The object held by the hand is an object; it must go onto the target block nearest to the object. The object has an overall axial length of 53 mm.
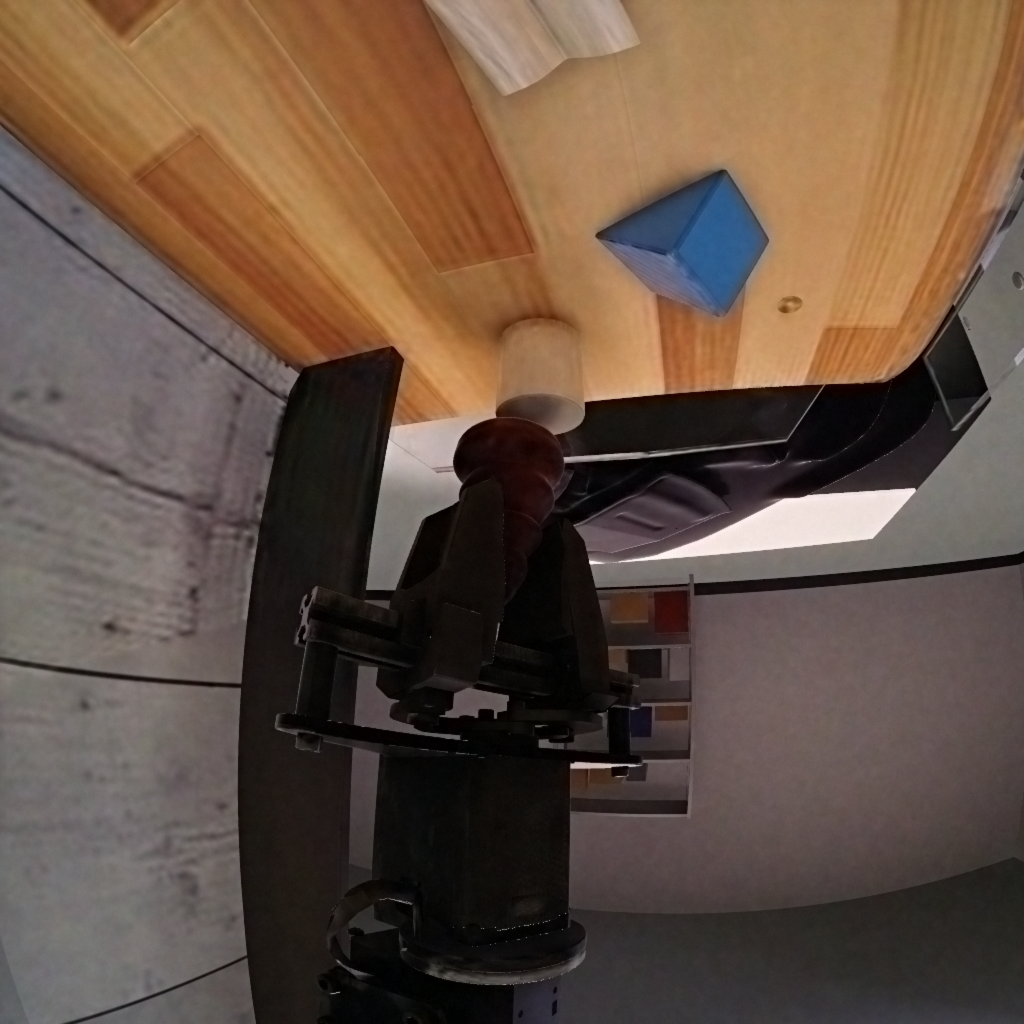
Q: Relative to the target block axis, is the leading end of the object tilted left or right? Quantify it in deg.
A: Right, 1 degree
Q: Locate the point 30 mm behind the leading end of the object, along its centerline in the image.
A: (504, 530)
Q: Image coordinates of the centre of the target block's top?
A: (540, 417)
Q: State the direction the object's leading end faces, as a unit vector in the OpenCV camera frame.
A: [0.04, -0.86, 0.51]
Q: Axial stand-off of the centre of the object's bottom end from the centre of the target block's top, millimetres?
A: 10.4 mm
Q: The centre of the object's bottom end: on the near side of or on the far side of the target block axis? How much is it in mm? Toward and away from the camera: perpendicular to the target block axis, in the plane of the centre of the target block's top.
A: Near side, 0.6 mm
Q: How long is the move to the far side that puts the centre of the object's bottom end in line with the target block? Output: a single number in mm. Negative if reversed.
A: 0.6
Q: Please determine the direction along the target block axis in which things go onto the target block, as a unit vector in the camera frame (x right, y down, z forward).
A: [0.03, -0.95, 0.30]
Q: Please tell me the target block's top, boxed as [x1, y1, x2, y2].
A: [495, 394, 584, 436]
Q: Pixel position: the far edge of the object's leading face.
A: (510, 473)
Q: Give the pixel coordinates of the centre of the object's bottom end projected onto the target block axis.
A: (539, 447)
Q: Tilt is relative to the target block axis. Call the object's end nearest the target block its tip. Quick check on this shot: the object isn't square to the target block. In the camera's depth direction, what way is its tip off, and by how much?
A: Away from the camera, 14°
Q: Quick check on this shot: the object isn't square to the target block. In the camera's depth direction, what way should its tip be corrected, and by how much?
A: Toward the camera, 14°
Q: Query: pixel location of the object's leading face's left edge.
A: (461, 444)
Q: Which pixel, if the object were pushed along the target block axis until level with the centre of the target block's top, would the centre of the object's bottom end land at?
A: (510, 415)
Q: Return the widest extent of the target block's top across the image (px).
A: 89 px
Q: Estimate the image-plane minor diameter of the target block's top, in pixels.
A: 42 px
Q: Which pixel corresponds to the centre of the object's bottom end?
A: (509, 445)
